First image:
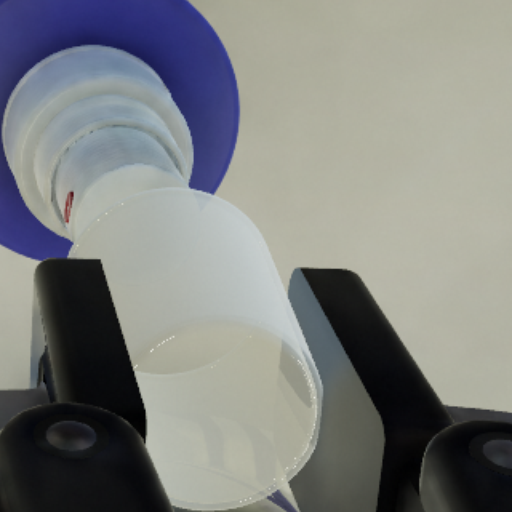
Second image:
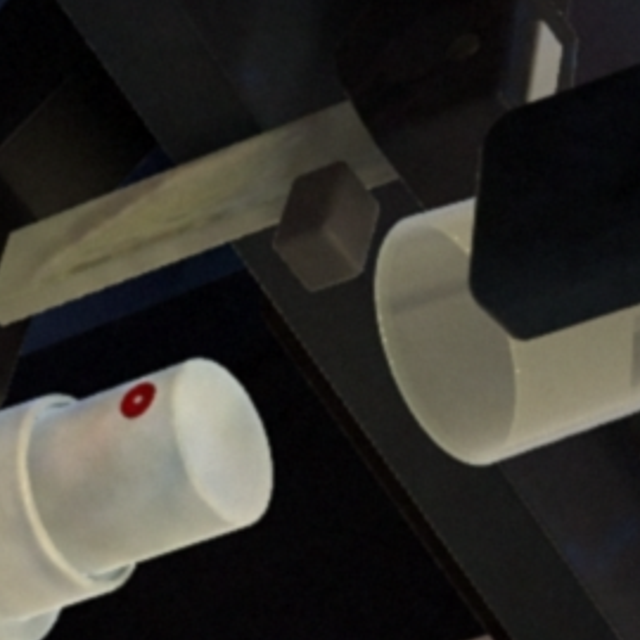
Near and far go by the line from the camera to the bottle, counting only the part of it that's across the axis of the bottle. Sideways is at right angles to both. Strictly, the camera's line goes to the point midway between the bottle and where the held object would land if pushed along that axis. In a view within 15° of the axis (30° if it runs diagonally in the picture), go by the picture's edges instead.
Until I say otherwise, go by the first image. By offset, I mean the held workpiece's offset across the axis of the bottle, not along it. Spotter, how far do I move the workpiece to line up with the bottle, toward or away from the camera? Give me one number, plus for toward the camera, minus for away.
-2 mm
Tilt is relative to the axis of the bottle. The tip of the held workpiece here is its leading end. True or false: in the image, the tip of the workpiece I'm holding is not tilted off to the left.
True
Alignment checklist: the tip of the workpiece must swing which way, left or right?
left
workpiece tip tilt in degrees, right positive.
2
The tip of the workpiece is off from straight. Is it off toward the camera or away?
toward
